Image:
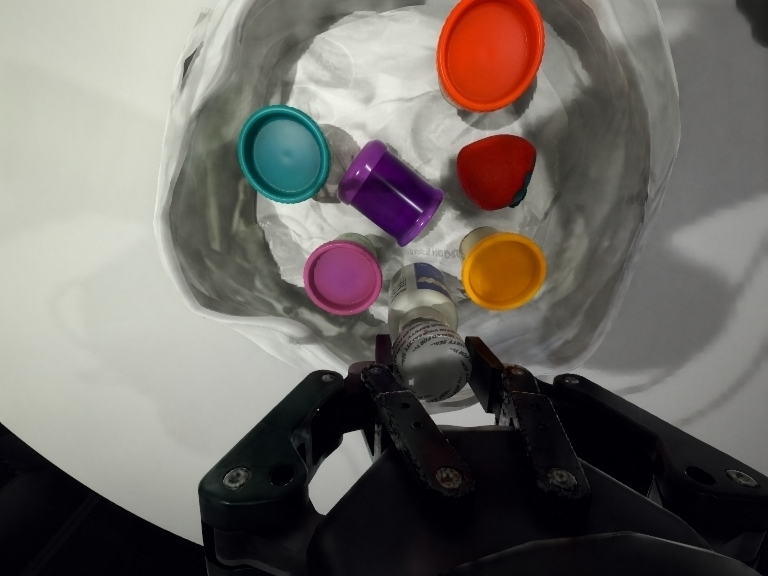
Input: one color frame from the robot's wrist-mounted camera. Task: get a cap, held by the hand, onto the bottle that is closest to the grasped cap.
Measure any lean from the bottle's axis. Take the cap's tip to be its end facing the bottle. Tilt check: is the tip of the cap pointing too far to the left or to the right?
left

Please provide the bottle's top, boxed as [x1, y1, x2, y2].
[397, 316, 453, 364]

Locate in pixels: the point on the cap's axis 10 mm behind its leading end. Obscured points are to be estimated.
[429, 362]

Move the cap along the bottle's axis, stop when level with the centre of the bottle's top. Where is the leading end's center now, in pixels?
[423, 334]

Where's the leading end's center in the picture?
[426, 351]

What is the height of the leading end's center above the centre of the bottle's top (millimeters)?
17.4

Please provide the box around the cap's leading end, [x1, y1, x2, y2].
[392, 320, 460, 379]

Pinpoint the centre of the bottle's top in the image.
[425, 341]

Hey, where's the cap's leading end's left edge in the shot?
[392, 356]

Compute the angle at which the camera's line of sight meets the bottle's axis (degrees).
33

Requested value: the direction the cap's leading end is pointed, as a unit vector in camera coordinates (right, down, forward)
[-0.03, -0.37, 0.93]

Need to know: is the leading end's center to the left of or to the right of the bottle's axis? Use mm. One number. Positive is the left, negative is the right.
0.3

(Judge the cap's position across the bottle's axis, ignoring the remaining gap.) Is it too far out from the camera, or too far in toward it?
Too far in toward the camera, 4.9 mm.
